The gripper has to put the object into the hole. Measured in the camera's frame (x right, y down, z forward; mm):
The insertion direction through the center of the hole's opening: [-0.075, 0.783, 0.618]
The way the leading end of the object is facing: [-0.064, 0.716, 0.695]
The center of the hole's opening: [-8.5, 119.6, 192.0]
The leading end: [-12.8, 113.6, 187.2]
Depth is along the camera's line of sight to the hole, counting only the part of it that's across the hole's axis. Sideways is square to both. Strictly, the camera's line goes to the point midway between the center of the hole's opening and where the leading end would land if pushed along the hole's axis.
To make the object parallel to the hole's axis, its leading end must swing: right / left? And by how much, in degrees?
0.2° left
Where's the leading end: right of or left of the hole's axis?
left
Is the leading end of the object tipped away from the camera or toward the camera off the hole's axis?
away
